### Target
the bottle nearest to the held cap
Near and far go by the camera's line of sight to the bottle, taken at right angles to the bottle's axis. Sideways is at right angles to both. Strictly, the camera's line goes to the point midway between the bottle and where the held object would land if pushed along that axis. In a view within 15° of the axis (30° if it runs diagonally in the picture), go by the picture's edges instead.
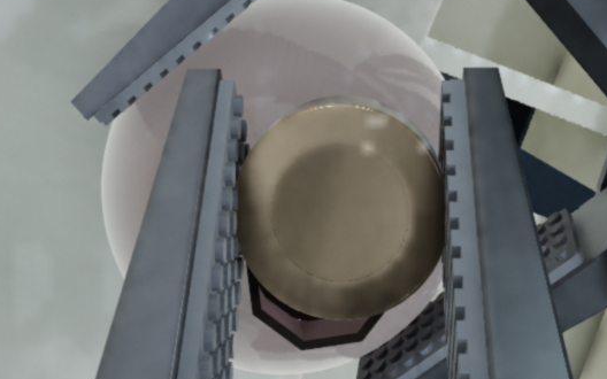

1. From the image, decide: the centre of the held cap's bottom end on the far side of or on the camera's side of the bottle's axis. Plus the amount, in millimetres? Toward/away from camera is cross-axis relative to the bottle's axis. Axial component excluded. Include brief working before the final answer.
Leading end at (344, 194), bottle at (323, 273)
Gap along the axis ≈ 2.6 mm
Pushed straight on, it lands at (342, 191)
Its miss has a component of 65.5 px towards the camera
Scale that way ≈ 6.61 px/mm
Offset = 65.5 / 6.61 = 9.9 mm
Answer: 9.9 mm to the camera's side
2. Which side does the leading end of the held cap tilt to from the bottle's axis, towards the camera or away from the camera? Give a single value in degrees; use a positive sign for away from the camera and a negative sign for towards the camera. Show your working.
Leading end at (344, 194)
10 mm back along its center line: (341, 206)
If it were straight, that would be at (353, 209)
The difference has a component of 7.9 px towards the camera
At about 7.18 px/mm, that's 7.9 / 7.18 = 1.1 mm
Its rear end leans asin(1.1 / 10) = 6° that way, so its leading end points away from the camera
Answer: 6
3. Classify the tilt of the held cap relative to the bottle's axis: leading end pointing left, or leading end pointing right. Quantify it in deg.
8 deg right
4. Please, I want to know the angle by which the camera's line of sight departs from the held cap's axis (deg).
10
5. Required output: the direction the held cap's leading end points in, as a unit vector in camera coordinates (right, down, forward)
[0.08, 0.00, 1.00]
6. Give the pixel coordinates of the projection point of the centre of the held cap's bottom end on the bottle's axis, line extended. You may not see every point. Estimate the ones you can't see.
(325, 278)
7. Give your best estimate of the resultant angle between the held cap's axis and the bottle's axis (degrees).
10
